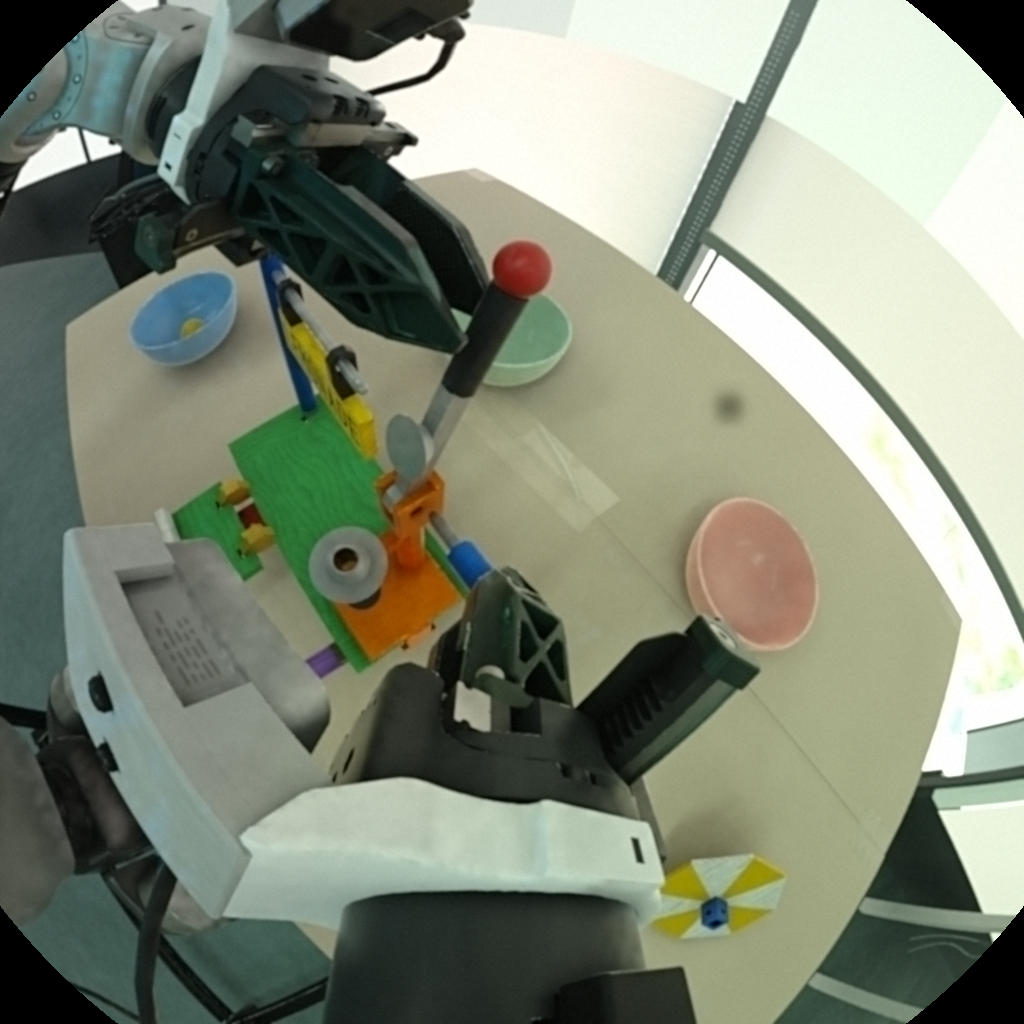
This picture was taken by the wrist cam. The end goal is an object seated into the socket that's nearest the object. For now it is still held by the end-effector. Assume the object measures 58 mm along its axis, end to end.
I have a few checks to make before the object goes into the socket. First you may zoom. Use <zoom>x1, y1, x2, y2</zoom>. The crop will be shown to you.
<zoom>380, 480, 480, 580</zoom>
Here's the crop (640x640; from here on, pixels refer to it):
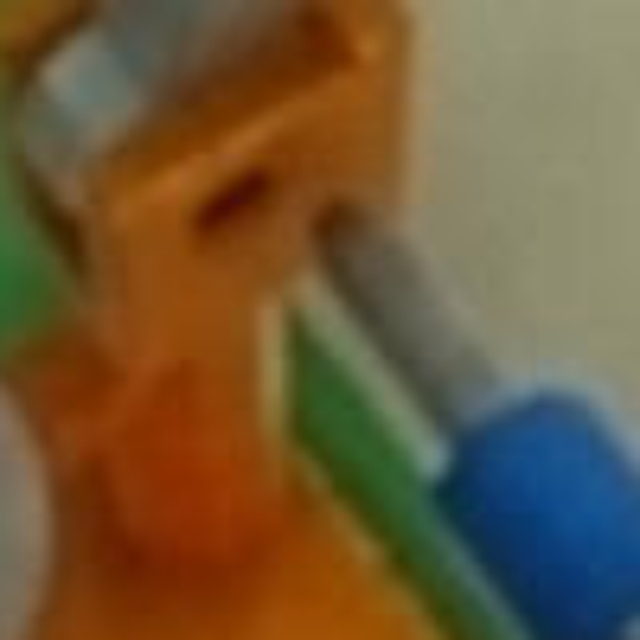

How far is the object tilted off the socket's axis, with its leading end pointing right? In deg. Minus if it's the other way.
+1

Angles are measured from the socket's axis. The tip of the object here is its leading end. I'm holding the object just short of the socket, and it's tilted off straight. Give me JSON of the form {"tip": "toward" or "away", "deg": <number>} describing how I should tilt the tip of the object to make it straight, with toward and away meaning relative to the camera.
{"tip": "toward", "deg": 21}

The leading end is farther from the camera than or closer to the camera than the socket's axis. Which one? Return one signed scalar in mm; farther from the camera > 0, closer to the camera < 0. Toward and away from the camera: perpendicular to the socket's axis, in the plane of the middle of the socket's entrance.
+5.7

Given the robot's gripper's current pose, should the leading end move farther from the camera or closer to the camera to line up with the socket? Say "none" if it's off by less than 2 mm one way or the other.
Closer

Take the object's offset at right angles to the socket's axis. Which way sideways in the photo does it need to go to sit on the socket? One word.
left

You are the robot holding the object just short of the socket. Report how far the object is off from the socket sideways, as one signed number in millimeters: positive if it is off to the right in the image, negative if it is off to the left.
+4.5 mm

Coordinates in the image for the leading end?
(332, 218)

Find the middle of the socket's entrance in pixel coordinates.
(234, 205)

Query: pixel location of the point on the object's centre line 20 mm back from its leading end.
(481, 416)

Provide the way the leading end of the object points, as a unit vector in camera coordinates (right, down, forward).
[-0.56, -0.60, 0.56]

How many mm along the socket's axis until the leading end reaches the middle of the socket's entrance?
2.7 mm

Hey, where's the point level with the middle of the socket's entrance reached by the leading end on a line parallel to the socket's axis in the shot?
(309, 188)
